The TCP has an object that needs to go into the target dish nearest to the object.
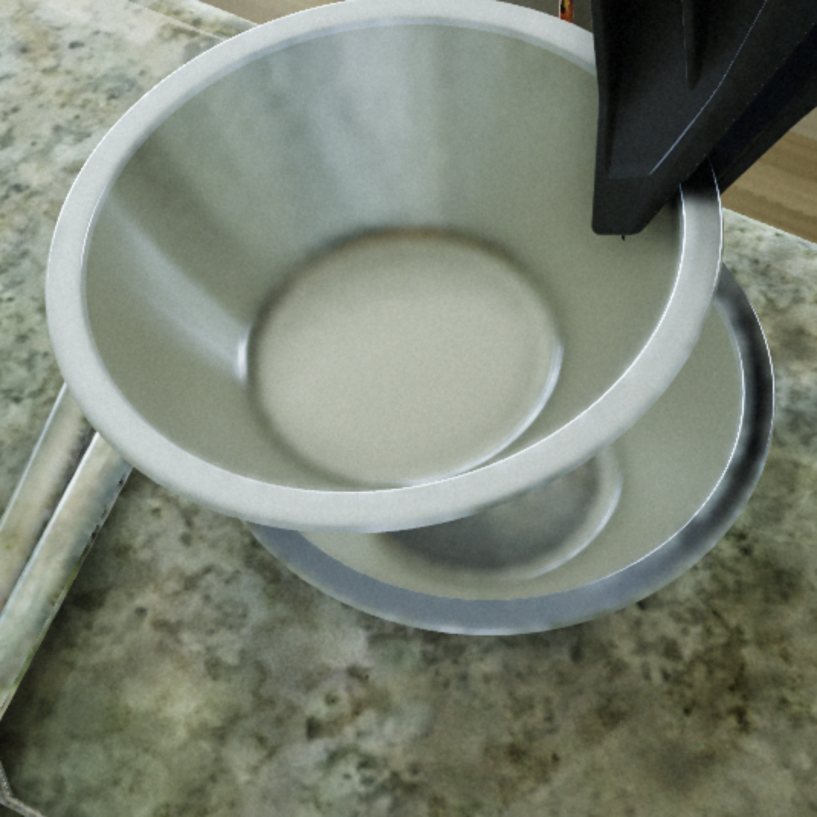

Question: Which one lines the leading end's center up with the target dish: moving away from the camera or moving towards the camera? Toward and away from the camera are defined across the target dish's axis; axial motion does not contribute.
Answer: away
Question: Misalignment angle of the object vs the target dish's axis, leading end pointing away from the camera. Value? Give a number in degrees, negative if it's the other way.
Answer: 1
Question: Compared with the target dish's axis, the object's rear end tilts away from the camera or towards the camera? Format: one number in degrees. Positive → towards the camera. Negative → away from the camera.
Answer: 1
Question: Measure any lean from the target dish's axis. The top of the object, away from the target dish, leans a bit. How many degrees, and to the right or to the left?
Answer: 4° to the left
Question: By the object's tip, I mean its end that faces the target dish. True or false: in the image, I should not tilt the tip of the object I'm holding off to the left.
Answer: False
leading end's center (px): [401, 355]
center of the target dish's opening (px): [483, 366]
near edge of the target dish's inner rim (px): [495, 600]
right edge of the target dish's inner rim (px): [742, 357]
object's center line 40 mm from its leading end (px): [378, 249]
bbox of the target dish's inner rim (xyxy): [230, 180, 744, 598]
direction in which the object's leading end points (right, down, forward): [0.13, 0.51, 0.85]
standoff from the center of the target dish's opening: 9 mm
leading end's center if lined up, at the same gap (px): [483, 345]
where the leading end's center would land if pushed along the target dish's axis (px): [403, 376]
